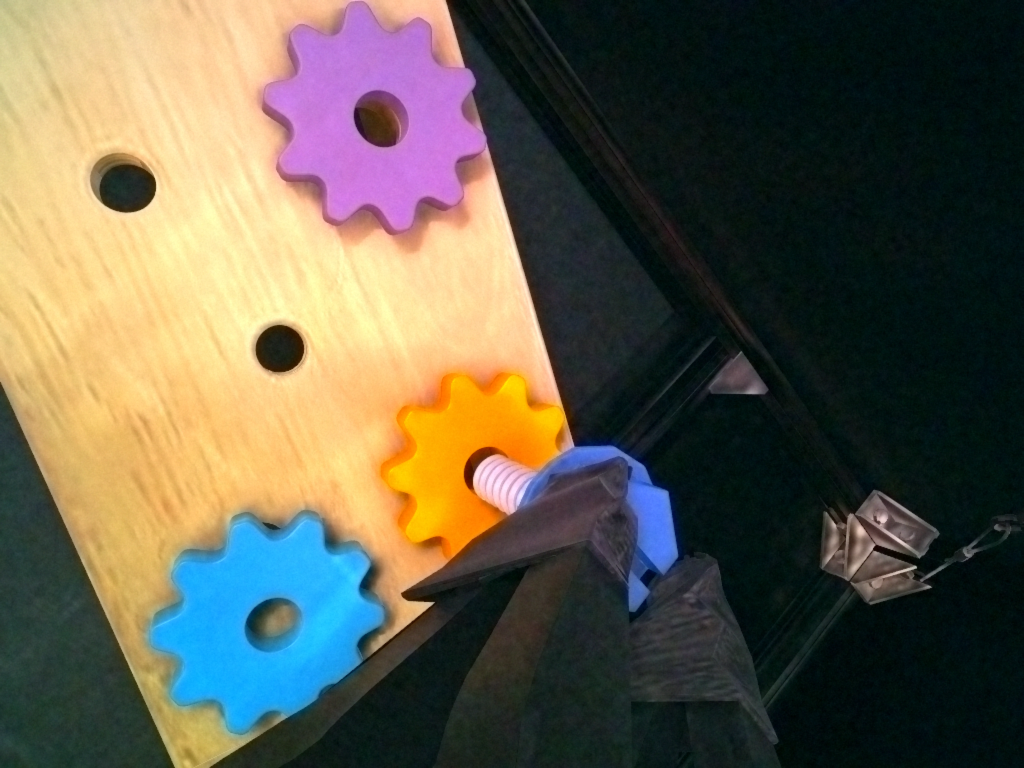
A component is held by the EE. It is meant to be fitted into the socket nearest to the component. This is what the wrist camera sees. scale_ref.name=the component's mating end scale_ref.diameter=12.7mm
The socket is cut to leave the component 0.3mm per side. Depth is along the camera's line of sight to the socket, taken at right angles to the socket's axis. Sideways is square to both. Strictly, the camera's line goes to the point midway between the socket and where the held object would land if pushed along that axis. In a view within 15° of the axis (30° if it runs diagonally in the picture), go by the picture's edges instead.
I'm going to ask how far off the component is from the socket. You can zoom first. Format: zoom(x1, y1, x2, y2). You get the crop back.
zoom(430, 390, 560, 520)
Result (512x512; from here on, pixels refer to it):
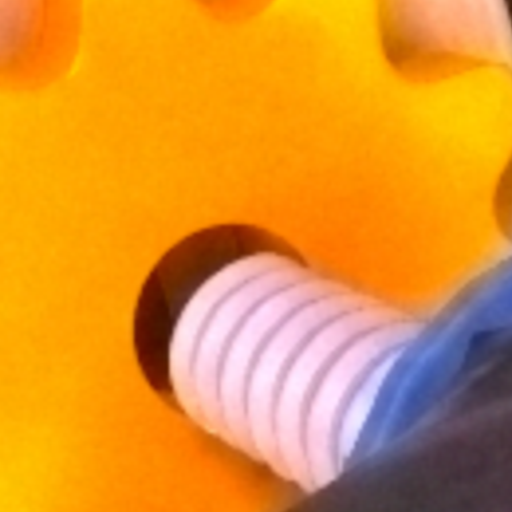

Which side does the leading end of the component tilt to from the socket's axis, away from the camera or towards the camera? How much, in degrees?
Towards, 5°

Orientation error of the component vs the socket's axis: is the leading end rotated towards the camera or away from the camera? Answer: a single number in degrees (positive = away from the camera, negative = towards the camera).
-5

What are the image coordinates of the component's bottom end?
(244, 332)

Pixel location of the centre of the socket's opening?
(229, 323)

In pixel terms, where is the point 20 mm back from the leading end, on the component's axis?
(384, 404)

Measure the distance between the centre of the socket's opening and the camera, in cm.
18.5 cm

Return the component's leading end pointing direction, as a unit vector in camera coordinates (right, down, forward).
[-0.44, -0.10, 0.89]

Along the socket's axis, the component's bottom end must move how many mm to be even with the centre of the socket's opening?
4 mm

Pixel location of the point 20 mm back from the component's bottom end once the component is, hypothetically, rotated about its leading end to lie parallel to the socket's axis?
(362, 397)

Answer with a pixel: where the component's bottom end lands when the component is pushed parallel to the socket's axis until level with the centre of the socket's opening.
(226, 321)
